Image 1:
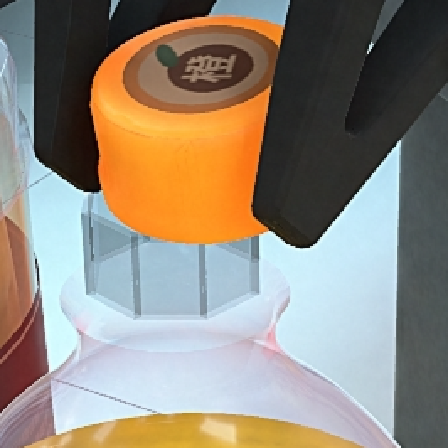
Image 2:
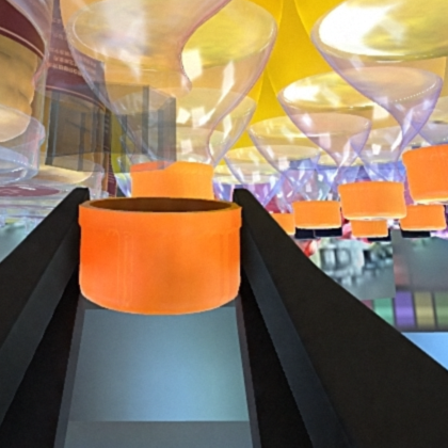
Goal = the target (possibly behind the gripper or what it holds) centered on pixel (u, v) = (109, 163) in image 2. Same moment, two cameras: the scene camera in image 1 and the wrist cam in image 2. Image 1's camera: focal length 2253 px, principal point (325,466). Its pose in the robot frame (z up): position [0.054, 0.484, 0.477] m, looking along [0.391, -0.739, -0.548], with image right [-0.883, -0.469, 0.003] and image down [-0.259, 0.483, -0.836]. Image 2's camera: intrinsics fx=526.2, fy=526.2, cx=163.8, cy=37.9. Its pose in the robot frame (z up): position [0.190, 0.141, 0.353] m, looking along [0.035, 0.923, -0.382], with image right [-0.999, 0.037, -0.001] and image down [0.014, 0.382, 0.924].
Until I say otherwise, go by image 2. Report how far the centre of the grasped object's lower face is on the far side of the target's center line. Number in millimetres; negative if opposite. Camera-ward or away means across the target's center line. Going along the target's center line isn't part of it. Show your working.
Image 2: leading end at (160,204), target at (109,163)
Image 1: leading end at (219,173), target at (171,196)
Let g be the gap along the axis, d the offset away from image 2's camera, and s the offset to the right in image 2
s ≈ 10.1 mm
In image 2 it looks 7.6 mm out along the axis: 0.99 g + 0.16 d - 0.01 s = 7.6
In image 1 it looks 6.5 mm across the axis (right is positive): -0.61 d + 0.79 s = 6.5
Solving: g = 7.4 mm, d = 2.4 mm
Final answer: 2.4
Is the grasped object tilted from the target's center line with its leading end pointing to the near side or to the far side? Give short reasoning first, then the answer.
If it were straight, the grasped object would be seen about 85° from end-on
It's seen about 96° from end-on
Its rear end leans 96 - 85 = 11° to the far side, so its leading end points to the near side
Final answer: Near side
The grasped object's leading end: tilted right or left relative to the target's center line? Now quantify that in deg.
0°
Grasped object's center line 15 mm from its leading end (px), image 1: (204,77)
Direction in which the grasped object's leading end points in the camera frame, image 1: [0.10, 0.74, 0.67]
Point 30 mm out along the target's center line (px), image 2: (102,339)
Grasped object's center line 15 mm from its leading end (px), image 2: (159,286)
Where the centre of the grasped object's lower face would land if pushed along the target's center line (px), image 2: (160,165)
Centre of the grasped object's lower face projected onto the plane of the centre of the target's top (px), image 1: (220,222)
